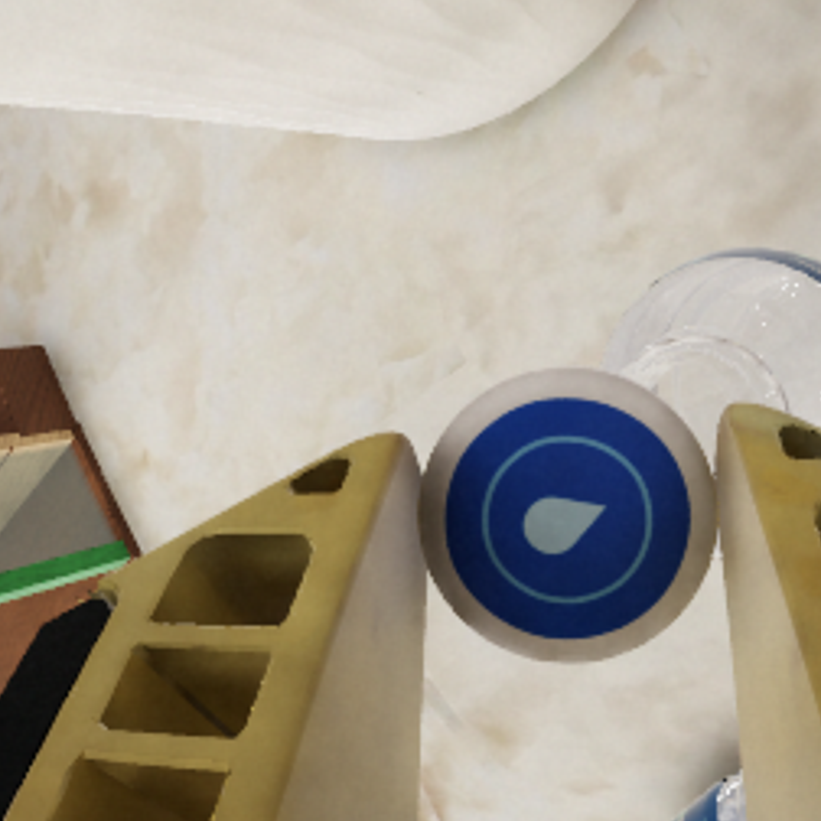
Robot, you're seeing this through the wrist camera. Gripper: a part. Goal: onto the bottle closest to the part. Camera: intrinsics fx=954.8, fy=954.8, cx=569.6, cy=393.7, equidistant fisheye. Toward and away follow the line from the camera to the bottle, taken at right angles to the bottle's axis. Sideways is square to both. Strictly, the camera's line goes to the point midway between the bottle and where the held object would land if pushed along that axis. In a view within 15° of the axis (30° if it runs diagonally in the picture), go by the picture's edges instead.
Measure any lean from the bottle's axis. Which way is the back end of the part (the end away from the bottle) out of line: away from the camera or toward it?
Toward it

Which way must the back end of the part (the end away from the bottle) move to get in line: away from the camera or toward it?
Away from the camera

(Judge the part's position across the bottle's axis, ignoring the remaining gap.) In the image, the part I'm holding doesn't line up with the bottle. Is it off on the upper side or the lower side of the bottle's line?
lower

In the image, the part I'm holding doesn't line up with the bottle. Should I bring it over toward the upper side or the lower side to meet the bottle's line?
upper
